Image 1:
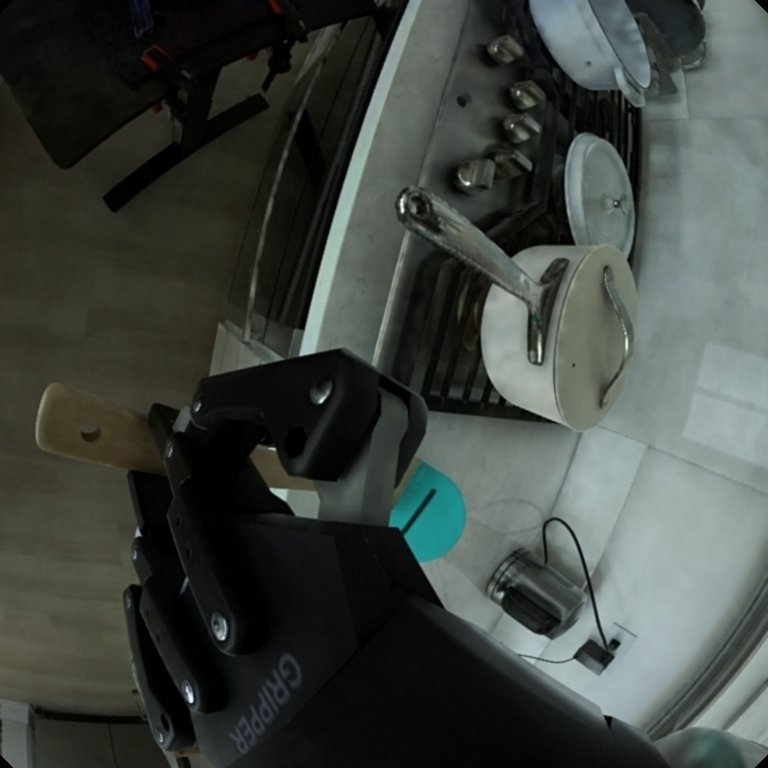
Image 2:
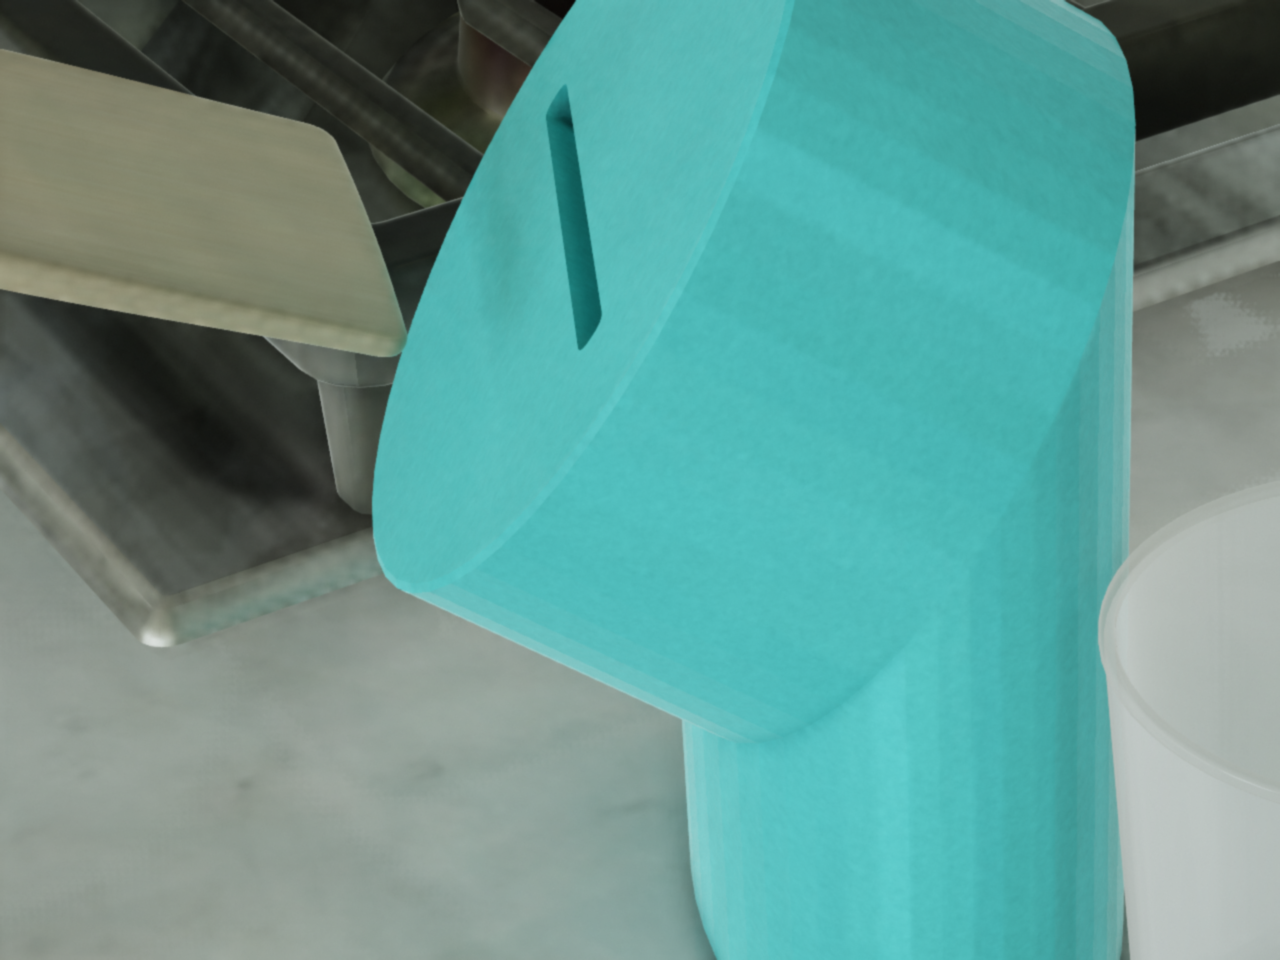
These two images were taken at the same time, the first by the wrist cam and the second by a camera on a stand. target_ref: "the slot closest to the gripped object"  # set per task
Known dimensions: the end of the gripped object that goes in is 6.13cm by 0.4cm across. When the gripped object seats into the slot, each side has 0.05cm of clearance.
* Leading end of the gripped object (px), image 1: (406, 485)
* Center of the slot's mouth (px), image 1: (415, 515)
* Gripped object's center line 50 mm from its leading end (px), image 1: (381, 483)
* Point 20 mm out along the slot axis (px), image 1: (412, 516)
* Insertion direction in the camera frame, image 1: [0.22, 0.29, 0.93]
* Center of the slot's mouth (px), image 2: (572, 209)
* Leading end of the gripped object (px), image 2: (374, 240)
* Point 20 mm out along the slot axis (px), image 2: (421, 132)
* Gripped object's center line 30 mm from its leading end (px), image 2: (134, 192)
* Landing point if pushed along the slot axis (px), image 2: (466, 286)
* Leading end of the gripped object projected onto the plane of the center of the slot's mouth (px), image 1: (408, 485)
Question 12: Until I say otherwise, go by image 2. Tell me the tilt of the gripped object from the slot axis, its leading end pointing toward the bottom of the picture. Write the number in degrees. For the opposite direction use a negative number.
-15
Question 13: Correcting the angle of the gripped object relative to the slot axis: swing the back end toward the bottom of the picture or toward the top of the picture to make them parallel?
Up
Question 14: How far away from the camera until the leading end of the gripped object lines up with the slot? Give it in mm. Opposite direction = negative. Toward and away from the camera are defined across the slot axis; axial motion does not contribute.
-26.2
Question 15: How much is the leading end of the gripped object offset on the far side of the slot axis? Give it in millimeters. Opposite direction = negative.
26.2
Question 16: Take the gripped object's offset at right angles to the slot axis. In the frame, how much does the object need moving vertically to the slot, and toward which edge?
13.8 mm, toward the top edge
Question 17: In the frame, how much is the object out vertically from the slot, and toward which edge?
13.8 mm, toward the bottom edge
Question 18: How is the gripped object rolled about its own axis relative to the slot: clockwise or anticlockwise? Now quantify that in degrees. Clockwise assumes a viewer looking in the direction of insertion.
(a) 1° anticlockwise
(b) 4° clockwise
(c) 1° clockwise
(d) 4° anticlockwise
d
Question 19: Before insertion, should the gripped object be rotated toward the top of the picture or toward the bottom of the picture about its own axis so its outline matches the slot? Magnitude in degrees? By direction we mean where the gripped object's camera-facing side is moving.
Down, 4°
